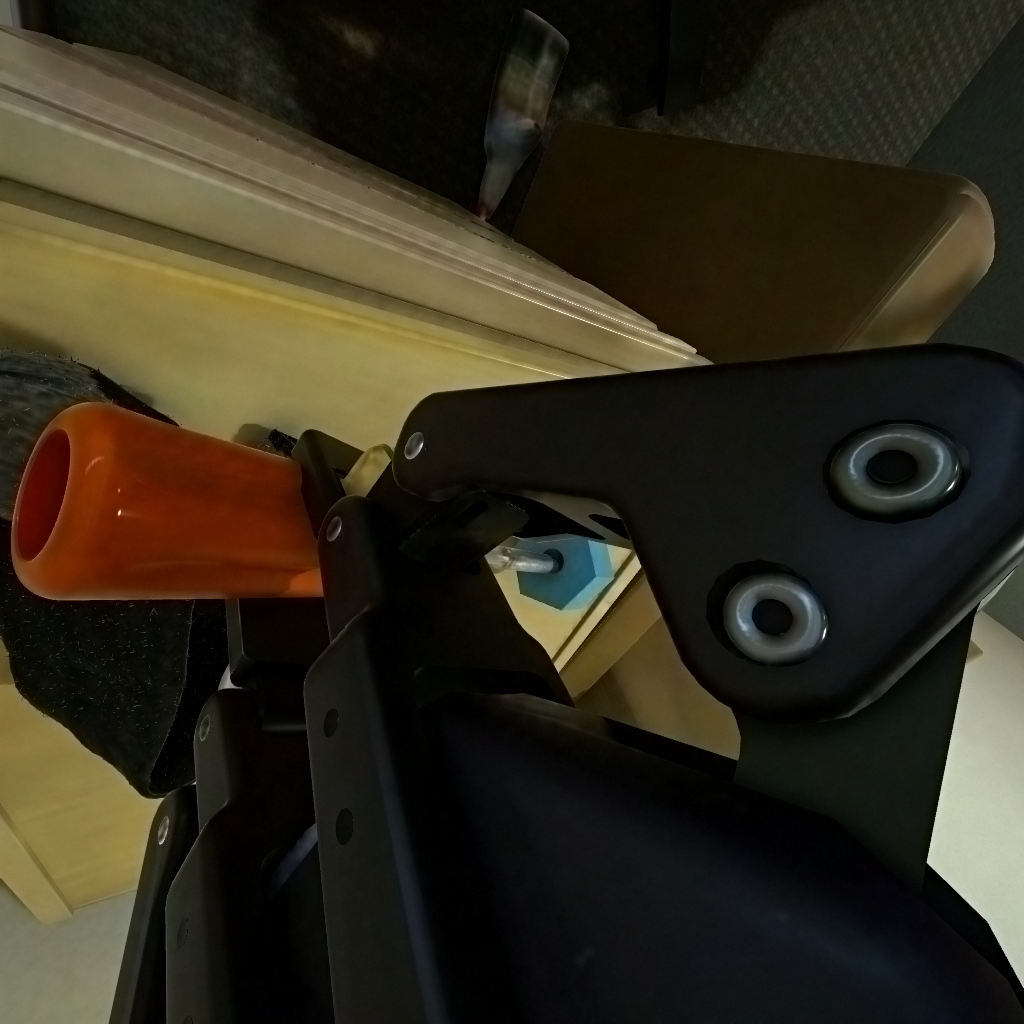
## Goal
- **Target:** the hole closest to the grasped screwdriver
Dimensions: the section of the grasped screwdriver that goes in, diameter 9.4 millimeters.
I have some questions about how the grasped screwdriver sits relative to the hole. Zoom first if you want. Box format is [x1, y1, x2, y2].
[500, 520, 600, 620]
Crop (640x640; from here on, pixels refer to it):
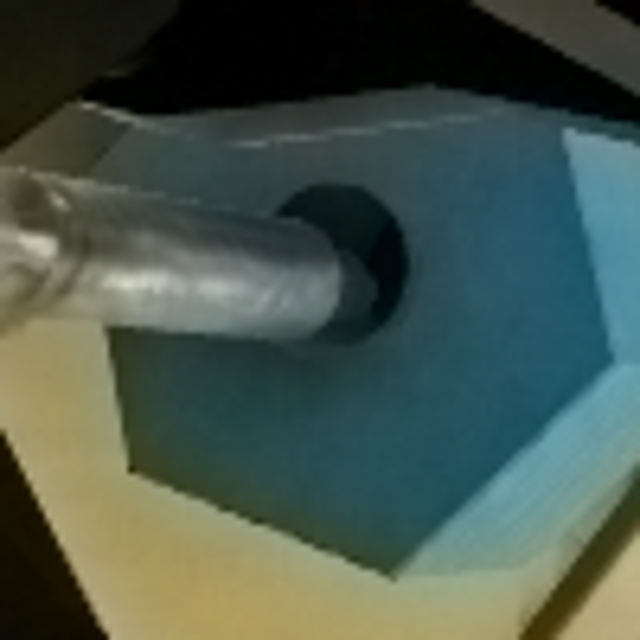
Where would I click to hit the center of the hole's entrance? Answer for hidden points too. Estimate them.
[331, 264]
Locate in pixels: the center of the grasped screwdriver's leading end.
[366, 291]
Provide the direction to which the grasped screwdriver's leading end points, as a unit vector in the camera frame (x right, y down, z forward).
[0.49, 0.16, 0.86]
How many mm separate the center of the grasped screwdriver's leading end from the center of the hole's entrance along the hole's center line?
1.4 mm
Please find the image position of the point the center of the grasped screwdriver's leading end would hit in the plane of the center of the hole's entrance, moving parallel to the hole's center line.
[373, 291]
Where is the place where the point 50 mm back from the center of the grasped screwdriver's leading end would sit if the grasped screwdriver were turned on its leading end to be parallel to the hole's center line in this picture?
[61, 253]
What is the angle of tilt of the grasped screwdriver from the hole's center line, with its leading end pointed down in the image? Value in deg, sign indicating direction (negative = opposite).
0
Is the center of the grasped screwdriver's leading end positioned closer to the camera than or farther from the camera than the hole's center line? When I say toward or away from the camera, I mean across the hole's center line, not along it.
closer
